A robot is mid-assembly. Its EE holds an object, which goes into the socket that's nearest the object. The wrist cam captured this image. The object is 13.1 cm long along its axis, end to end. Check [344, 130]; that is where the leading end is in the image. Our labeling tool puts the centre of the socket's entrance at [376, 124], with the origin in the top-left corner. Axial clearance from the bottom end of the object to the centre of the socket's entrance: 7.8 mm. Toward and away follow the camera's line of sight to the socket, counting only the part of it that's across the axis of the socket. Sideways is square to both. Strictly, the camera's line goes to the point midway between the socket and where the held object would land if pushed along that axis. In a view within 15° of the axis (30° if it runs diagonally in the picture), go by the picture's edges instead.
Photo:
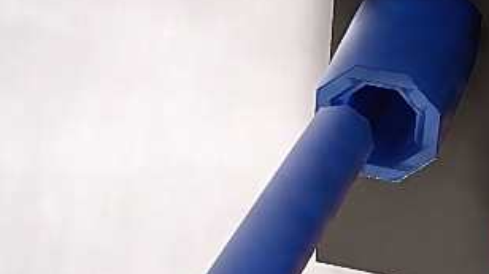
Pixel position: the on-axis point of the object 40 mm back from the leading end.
[273, 242]

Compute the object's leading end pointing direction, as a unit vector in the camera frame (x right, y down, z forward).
[0.20, -0.41, 0.89]

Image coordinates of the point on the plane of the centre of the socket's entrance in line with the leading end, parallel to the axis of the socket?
[358, 102]

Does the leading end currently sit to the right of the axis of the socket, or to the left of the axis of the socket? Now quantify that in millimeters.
Left, 3.7 mm

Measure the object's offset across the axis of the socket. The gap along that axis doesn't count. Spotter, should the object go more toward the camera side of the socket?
No

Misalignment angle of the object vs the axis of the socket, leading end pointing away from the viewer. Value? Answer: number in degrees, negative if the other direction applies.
11

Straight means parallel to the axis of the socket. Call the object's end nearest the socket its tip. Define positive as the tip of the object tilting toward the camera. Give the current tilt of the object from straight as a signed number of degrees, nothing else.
-11

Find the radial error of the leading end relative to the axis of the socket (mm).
4.2 mm
